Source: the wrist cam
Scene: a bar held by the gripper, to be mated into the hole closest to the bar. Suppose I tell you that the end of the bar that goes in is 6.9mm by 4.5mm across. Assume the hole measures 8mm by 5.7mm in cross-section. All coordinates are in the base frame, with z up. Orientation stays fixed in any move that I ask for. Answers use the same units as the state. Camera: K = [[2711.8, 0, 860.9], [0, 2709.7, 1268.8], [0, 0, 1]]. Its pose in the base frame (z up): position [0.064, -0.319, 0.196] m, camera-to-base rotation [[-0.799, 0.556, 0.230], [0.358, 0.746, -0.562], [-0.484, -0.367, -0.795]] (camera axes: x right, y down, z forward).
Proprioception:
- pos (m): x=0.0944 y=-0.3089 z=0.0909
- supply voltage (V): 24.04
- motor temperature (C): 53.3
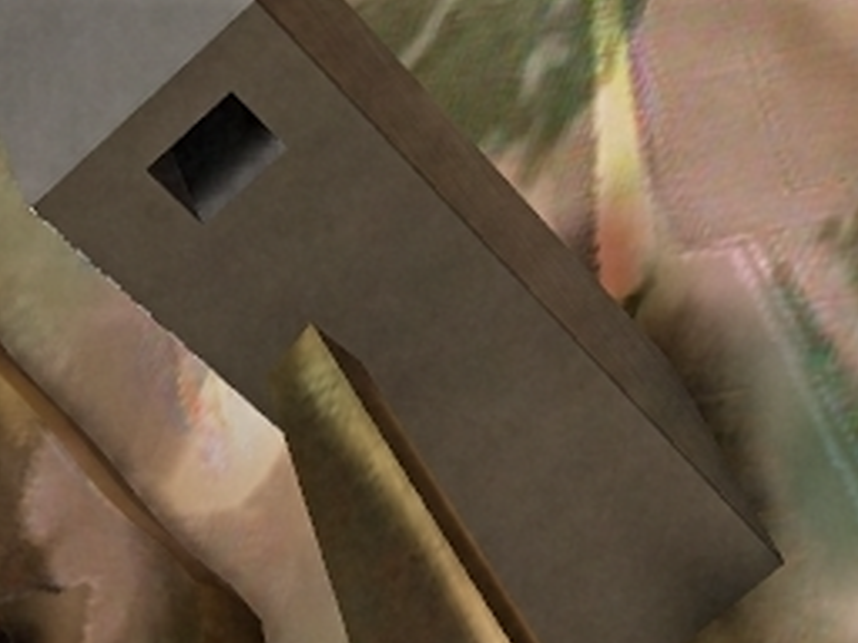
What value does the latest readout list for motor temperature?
53.3 C
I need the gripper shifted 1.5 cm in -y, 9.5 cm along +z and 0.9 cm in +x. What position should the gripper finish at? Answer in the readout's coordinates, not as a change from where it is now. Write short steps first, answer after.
Now at x=0.0944 y=-0.3089 z=0.0909
Move by x=0.0090 y=-0.0150 z=0.0950
x: 0.0944 + 0.0090 = 0.1034
y: -0.3089 - 0.0150 = -0.3239
z: 0.0909 + 0.0950 = 0.1859
Answer: x=0.1034 y=-0.3239 z=0.1859
